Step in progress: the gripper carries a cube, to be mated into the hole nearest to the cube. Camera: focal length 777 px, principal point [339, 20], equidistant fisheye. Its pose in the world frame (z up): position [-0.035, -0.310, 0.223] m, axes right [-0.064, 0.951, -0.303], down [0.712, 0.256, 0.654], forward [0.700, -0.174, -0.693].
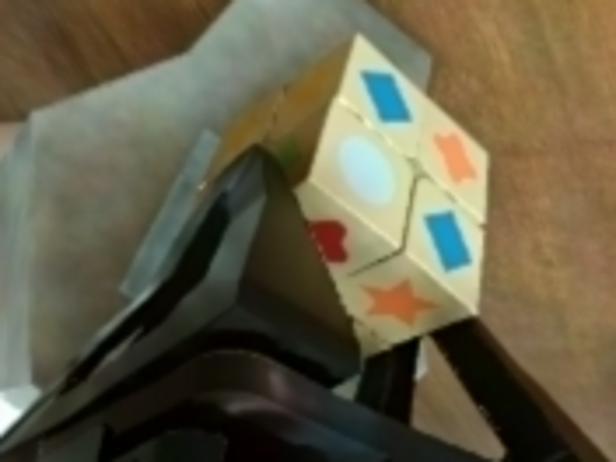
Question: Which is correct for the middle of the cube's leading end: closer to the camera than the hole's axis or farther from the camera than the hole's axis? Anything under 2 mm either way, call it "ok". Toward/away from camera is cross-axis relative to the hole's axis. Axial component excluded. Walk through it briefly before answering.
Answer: Leading end at [269, 246], hole at [245, 258]
Gap along the axis ≈ 8.4 mm
Pushed straight in, it lands at [253, 254]
Its miss has a component of 9.4 px farther from the camera
Scale that way ≈ 3.21 px/mm
Offset = 9.4 / 3.21 = 2.9 mm
Answer: farther
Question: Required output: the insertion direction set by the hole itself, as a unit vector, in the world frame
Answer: [0.84, -0.54, 0.00]
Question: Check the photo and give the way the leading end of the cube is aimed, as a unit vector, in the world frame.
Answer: [0.77, -0.61, 0.20]
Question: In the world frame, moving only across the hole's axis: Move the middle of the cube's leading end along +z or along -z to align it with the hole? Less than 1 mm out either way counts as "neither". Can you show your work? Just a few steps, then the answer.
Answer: Move down in the image ≈ 0.1 mm, along [0.44, 0.68, 0.59]
Move farther from the camera ≈ -2.9 mm, along [0.32, 0.50, -0.80]
z: 0.1 × 0.59 + -2.9 × -0.8 = 2.4 mm
Answer: +z
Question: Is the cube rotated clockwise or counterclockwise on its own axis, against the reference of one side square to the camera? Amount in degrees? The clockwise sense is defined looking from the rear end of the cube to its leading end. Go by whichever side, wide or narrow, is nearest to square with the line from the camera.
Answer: counterclockwise, 33°
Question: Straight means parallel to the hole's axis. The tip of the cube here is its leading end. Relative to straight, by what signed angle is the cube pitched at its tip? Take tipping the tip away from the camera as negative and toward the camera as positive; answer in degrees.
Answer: +12°
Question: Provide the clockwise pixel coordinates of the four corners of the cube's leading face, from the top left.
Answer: [225, 124], [354, 229], [319, 374], [162, 266]
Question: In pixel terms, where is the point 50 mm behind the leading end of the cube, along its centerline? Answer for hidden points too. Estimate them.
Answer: [417, 166]
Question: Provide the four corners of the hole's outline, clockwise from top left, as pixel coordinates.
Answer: [205, 127], [351, 229], [290, 392], [117, 289]
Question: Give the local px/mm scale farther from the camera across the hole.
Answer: 3.2
